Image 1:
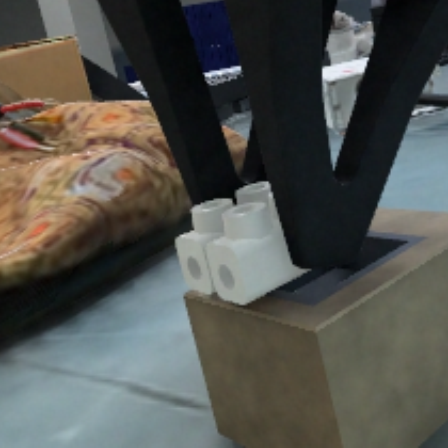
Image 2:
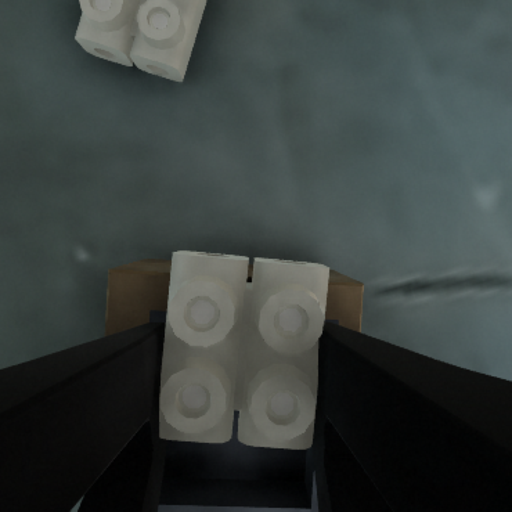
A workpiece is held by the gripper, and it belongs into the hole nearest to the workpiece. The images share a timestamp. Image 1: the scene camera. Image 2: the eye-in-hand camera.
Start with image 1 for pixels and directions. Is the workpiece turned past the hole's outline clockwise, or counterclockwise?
clockwise
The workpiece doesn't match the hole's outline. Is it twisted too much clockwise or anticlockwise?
clockwise
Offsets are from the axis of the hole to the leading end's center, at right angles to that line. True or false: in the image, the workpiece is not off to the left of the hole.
False
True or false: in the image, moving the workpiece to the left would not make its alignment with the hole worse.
False
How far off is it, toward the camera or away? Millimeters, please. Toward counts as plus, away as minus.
+8.5 mm
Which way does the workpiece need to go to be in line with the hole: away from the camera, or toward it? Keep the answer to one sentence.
It needs to go away from the camera.
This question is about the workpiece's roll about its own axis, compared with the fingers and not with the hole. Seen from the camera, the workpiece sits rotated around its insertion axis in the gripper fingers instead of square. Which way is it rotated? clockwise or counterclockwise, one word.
clockwise
